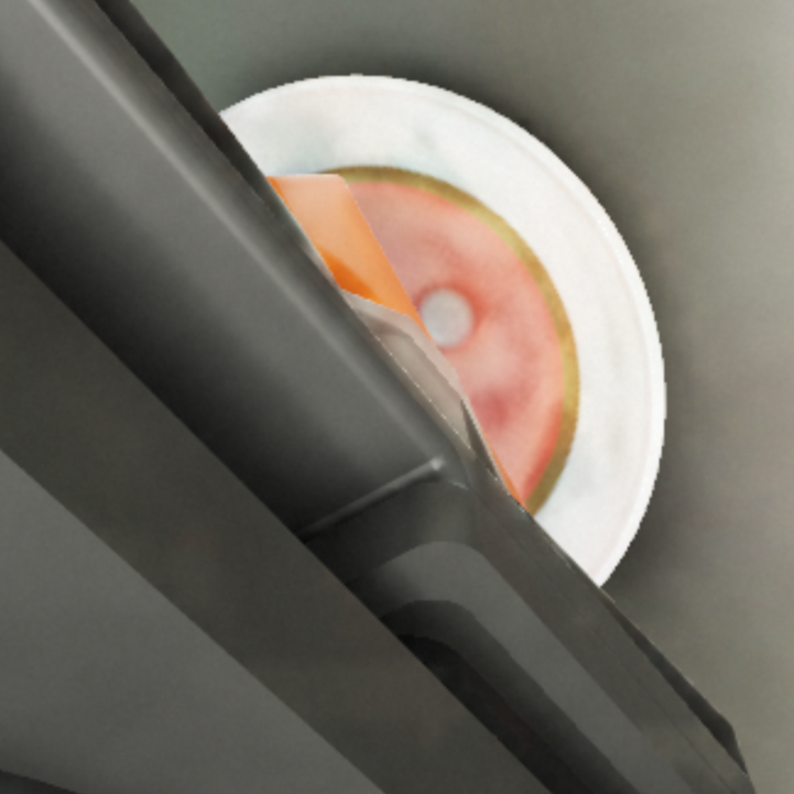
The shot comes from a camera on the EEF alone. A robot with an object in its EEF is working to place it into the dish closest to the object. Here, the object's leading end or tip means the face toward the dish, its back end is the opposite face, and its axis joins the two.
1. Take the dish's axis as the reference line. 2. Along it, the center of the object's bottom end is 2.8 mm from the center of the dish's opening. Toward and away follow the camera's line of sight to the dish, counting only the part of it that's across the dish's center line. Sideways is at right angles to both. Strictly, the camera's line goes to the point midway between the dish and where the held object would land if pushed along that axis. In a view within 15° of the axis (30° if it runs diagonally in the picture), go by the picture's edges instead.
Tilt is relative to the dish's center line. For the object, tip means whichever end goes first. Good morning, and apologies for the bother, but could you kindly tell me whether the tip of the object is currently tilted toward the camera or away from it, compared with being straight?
Away

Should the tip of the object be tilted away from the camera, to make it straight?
No
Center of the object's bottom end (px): (358, 411)
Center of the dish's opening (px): (353, 386)
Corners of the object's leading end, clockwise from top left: (170, 273), (341, 170), (557, 556), (375, 647)
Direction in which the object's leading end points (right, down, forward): [0.23, -0.07, 0.97]
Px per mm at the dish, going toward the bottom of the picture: 7.0
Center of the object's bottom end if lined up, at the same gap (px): (346, 390)
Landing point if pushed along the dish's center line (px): (366, 406)
